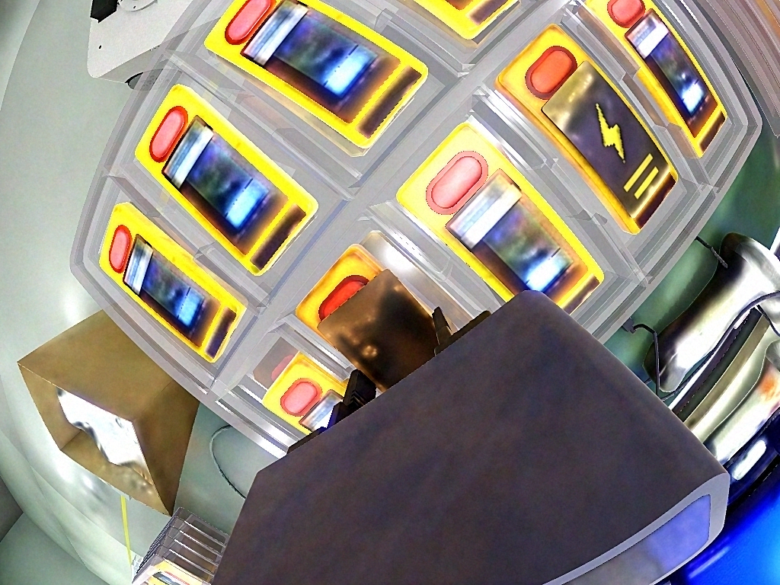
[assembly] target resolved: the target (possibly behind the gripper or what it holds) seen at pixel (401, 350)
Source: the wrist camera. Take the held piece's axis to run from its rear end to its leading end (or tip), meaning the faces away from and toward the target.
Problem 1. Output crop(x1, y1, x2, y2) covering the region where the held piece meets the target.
crop(120, 30, 540, 450)
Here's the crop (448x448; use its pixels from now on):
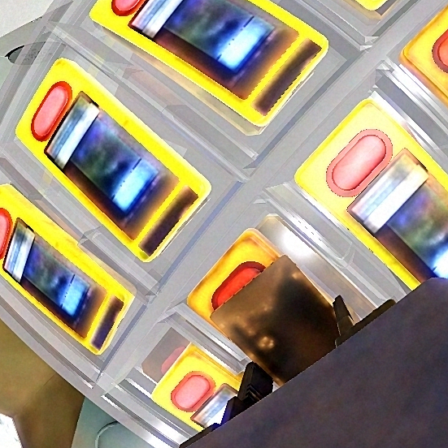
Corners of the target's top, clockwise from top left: (247, 228), (407, 373), (339, 425), (182, 302)
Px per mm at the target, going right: 1.7
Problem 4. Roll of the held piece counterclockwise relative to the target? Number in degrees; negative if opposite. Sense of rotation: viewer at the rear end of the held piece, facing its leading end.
-7
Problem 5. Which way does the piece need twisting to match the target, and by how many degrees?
Counterclockwise, 7°
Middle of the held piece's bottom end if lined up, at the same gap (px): (299, 349)
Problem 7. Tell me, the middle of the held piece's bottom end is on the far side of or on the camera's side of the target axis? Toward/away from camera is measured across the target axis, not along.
Camera's side
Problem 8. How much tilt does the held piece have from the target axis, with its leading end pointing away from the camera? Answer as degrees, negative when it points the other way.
0
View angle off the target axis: 30°
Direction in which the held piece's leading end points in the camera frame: [0.03, -0.34, 0.94]
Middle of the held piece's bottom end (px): (299, 342)
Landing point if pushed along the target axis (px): (299, 334)
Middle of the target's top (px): (299, 341)
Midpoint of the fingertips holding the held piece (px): (300, 341)
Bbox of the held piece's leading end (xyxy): [208, 251, 384, 412]
